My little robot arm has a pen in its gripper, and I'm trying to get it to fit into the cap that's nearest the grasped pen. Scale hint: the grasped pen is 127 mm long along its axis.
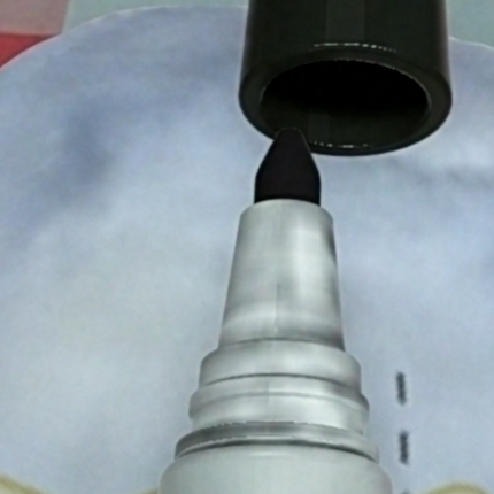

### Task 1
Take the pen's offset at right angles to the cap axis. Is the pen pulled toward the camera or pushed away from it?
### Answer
pushed
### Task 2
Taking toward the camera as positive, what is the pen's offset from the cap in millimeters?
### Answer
-3.7 mm
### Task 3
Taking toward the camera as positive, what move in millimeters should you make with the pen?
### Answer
3.7 mm
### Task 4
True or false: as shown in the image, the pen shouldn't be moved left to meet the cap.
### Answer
True
